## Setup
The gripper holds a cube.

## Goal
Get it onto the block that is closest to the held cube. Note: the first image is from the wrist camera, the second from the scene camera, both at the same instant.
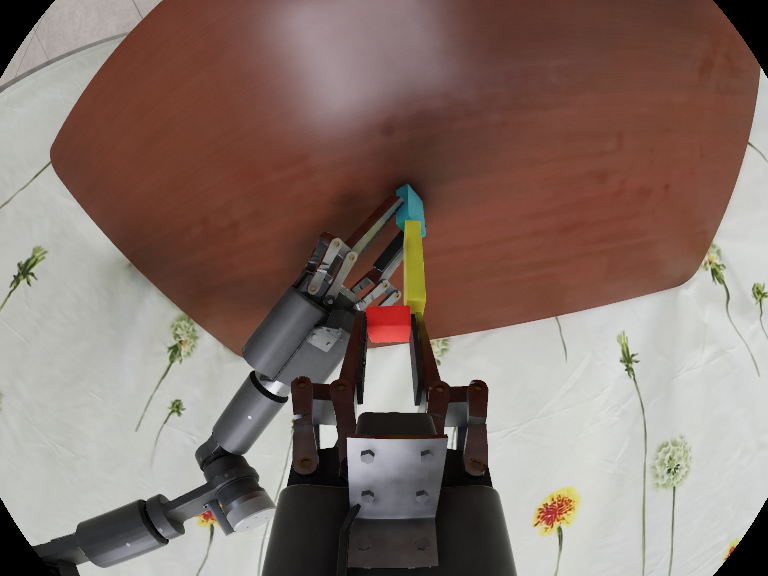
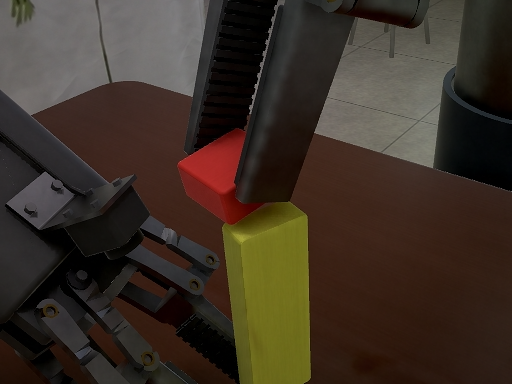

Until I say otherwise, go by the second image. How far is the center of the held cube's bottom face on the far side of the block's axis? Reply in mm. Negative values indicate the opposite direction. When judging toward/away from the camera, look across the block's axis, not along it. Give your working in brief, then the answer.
The second image: leading end at [238, 190], block at [264, 218]
The first image: leading end at [389, 315], block at [414, 311]
Let g be the gap along the axis, d the offset away from the second image's camera, and s the offset to the right in the second image
s ≈ -8.9 mm
In the second image it looks 10.9 mm out along the axis: 0.82 g + 0.58 d + 0.01 s = 10.9
In the first image it looks 1.5 mm out along the axis: 0.81 g - 0.34 d - 0.47 s = 1.5
Solving: g = 2.9 mm, d = 14.8 mm
Final answer: 14.8

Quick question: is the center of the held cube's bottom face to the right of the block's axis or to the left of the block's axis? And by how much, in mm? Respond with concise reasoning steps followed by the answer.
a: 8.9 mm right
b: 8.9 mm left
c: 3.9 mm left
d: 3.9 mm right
Leading end at [238, 190], block at [264, 218]
Gap along the axis ≈ 3.0 mm
Pushed straight on, it lands at [239, 197]
Its miss has a component of 24.3 px to the left
Scale that way ≈ 2.73 px/mm
Offset = 24.3 / 2.73 = 8.9 mm
Final answer: b

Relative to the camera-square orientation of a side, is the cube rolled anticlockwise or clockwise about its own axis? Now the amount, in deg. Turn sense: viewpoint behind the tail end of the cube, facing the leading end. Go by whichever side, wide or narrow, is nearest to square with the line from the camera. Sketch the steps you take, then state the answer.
Across its leading end, its midline runs from [207, 211] to [268, 170]
Square to the camera, that would run from [200, 200] to [276, 180]
So it's rolled about 29° anticlockwise
Final answer: Anticlockwise, 29°

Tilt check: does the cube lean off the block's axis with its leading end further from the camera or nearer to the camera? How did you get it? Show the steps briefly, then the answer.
If it were straight, the cube would be seen about 58° from end-on
It's seen about 53° from end-on
Its tail end leans 58 - 53 = 5° nearer to the camera, so its leading end points further from the camera
Final answer: Further

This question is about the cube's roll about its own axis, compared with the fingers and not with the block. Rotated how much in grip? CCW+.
+7°

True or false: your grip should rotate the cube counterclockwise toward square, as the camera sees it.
False

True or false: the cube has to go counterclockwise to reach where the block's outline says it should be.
False.

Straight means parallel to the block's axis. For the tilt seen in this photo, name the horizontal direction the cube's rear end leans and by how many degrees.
Left, 8°

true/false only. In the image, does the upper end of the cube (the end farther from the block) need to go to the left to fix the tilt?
false
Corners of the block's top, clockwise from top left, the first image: [406, 299], [426, 300], [421, 323], [403, 322]
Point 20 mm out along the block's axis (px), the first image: [415, 336]
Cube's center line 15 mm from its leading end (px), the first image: [389, 334]
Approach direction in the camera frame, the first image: [0.03, -0.76, 0.64]
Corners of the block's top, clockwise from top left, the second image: [221, 222], [286, 196], [308, 213], [240, 241]
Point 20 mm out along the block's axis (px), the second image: [262, 169]
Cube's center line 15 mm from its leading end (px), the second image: [230, 158]
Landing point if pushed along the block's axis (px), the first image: [390, 311]
